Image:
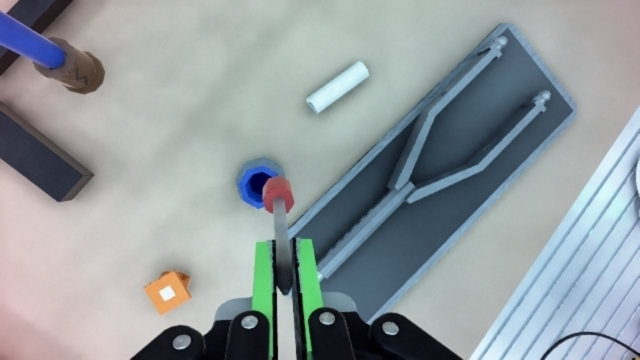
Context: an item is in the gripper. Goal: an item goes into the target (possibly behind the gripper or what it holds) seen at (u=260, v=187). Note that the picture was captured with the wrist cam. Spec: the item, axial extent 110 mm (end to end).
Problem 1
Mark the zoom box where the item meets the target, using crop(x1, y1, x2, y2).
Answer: crop(200, 150, 310, 260)
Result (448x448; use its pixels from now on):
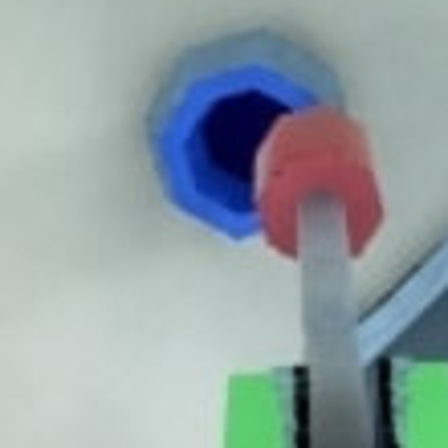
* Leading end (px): (317, 160)
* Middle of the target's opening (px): (248, 152)
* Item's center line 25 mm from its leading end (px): (321, 221)
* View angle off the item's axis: 20.8°
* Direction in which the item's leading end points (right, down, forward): [-0.13, -0.33, 0.93]
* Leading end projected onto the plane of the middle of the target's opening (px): (310, 149)

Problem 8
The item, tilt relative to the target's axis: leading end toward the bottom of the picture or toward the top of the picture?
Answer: Up

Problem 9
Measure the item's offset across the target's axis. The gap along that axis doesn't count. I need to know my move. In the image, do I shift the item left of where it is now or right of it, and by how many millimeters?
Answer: Left of it, 11 mm

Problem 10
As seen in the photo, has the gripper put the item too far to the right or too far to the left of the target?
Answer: It has put it too far to the right.
